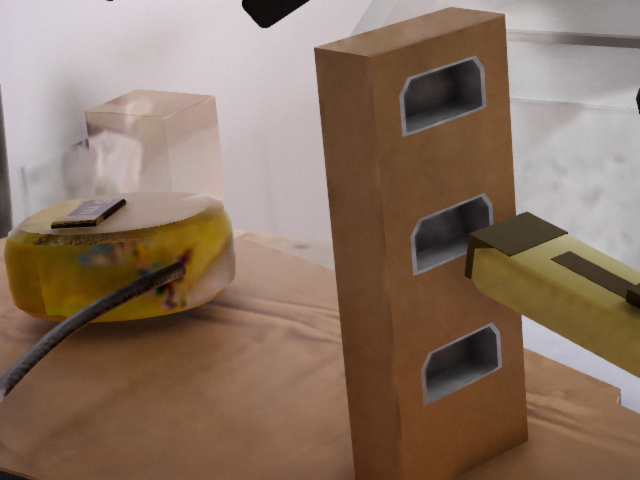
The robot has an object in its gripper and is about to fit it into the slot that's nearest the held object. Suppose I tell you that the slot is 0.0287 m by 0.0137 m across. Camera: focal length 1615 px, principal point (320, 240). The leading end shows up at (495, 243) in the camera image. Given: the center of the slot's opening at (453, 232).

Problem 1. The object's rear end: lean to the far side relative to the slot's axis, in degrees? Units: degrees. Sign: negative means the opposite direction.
4
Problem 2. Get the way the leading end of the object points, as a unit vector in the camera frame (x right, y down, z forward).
[-0.65, -0.39, 0.65]
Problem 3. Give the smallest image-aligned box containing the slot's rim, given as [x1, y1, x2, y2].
[415, 197, 490, 271]
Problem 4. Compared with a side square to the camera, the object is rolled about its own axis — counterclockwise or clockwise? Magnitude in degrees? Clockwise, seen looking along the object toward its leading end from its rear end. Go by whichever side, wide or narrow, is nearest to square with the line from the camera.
Counterclockwise, 34 deg
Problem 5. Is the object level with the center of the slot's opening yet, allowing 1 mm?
No
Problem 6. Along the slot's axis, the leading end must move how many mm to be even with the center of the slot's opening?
15 mm
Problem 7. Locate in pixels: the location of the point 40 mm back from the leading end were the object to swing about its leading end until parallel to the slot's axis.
(617, 275)
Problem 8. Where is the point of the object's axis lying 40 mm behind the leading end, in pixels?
(613, 305)
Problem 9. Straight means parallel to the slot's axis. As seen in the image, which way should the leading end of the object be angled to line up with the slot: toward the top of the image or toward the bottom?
bottom
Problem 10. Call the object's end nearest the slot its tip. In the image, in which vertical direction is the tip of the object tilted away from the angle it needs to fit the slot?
Up
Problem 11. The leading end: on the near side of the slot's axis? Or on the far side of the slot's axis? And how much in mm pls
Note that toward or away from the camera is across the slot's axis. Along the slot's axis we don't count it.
0 mm
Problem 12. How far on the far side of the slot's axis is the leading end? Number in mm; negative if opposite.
0
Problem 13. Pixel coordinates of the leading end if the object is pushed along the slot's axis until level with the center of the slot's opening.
(454, 232)
